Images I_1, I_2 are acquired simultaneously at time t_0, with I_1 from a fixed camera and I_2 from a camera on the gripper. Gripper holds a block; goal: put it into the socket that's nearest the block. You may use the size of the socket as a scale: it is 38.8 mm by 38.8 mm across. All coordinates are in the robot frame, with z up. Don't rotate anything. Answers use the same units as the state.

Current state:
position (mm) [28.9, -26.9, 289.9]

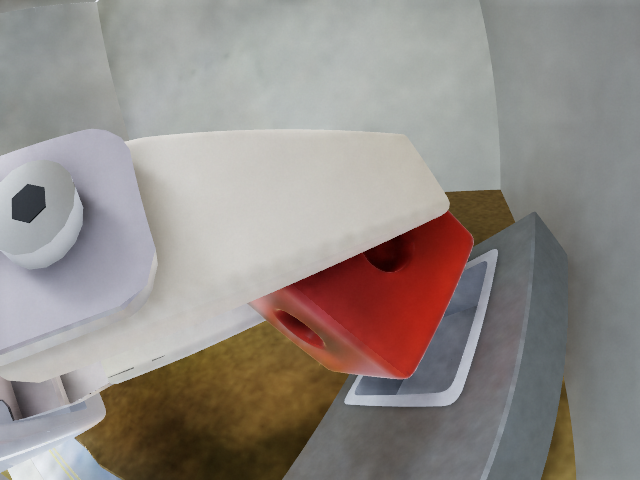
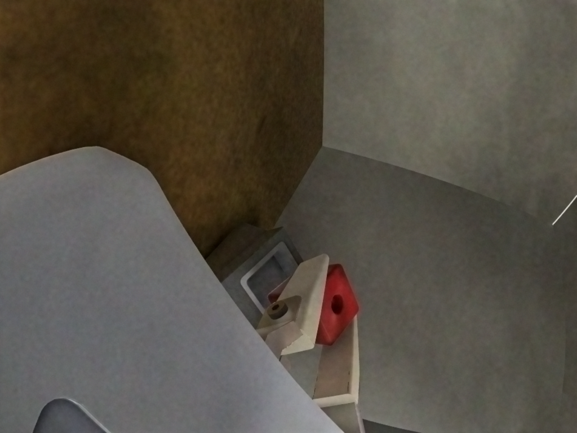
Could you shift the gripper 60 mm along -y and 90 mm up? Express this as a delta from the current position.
[0.0, -60.0, 90.0]
